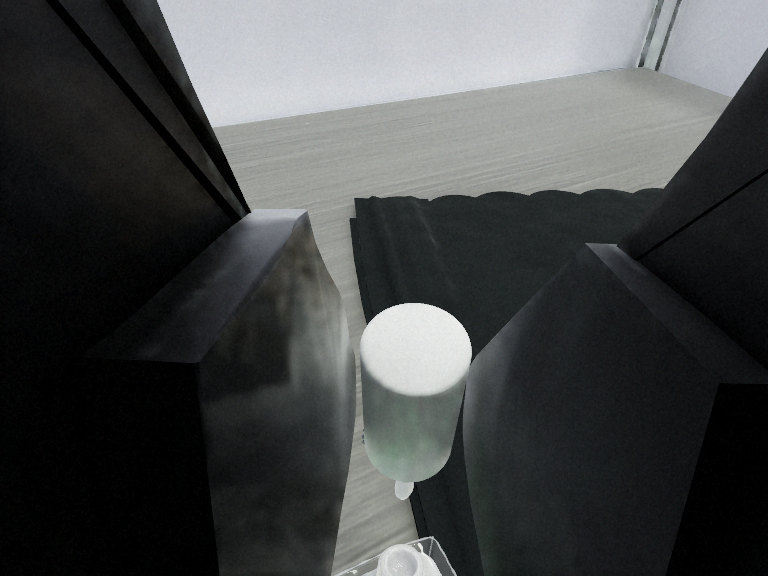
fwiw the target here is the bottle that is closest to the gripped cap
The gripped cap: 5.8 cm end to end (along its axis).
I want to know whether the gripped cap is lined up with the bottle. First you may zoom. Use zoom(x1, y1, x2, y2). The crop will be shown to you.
zoom(250, 306, 520, 576)
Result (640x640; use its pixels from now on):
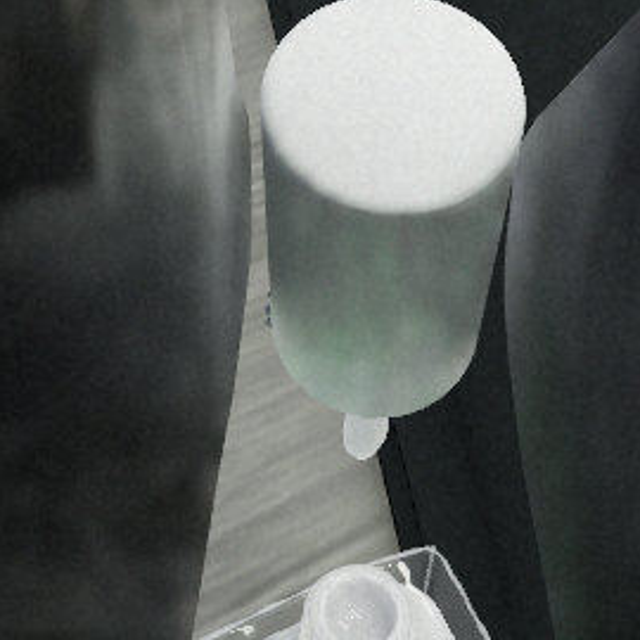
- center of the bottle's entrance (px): [361, 610]
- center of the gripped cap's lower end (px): [364, 447]
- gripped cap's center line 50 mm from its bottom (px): [387, 158]
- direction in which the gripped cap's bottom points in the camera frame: [0.00, 0.64, 0.77]
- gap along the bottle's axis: 25 mm
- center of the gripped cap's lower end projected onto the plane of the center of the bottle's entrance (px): [346, 591]
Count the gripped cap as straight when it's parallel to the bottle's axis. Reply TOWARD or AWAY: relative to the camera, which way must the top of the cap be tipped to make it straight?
AWAY
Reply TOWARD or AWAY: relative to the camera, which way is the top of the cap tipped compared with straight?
TOWARD
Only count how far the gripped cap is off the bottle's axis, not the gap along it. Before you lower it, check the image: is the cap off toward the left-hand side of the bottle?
Yes
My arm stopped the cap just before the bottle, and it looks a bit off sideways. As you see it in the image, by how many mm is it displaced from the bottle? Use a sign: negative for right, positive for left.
+2 mm
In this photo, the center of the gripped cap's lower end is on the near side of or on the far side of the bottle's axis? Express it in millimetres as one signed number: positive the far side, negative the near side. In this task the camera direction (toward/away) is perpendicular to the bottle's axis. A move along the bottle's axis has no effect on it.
2
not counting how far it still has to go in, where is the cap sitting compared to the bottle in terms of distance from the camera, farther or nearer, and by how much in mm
farther, 2 mm
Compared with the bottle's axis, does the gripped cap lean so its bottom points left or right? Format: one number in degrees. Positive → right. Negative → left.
1
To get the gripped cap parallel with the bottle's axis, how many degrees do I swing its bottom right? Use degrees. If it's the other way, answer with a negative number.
-1
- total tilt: 14°
